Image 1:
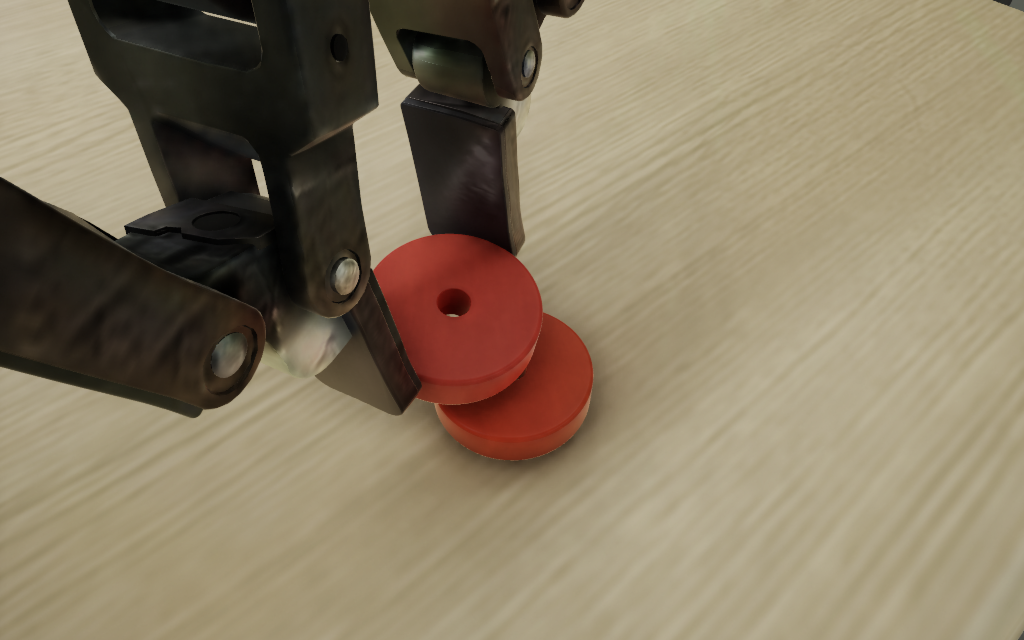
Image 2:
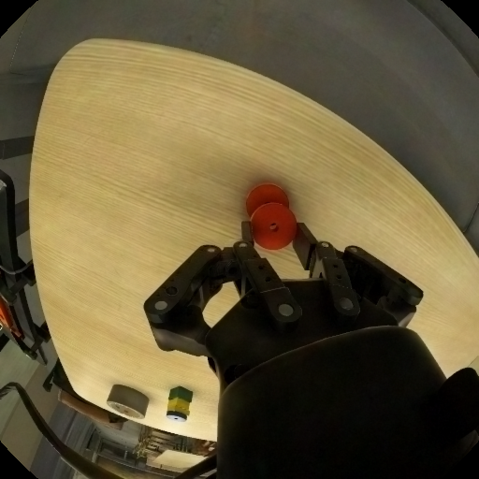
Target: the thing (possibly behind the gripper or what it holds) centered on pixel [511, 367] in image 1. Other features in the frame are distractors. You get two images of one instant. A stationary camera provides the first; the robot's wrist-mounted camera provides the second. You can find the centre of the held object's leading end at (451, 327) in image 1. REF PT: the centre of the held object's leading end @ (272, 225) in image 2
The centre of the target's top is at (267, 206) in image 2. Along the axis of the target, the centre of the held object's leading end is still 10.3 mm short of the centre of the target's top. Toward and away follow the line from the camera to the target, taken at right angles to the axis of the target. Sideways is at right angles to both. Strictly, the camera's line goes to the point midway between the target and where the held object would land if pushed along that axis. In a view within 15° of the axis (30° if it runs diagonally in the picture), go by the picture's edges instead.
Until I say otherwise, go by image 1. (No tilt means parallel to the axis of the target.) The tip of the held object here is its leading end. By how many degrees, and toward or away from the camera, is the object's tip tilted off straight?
7 degrees, away from the camera.
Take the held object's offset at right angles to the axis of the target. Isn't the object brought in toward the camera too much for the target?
No
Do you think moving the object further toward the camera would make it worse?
No
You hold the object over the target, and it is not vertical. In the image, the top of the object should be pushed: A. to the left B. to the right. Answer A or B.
A
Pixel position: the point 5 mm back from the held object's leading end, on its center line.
(452, 315)
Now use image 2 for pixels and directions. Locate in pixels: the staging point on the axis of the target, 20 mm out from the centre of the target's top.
(270, 213)
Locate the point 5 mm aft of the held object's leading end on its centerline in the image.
(273, 226)
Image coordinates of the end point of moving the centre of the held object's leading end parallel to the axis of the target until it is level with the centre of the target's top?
(270, 220)
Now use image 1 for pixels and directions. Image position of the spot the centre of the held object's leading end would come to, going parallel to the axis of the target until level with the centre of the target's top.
(455, 355)
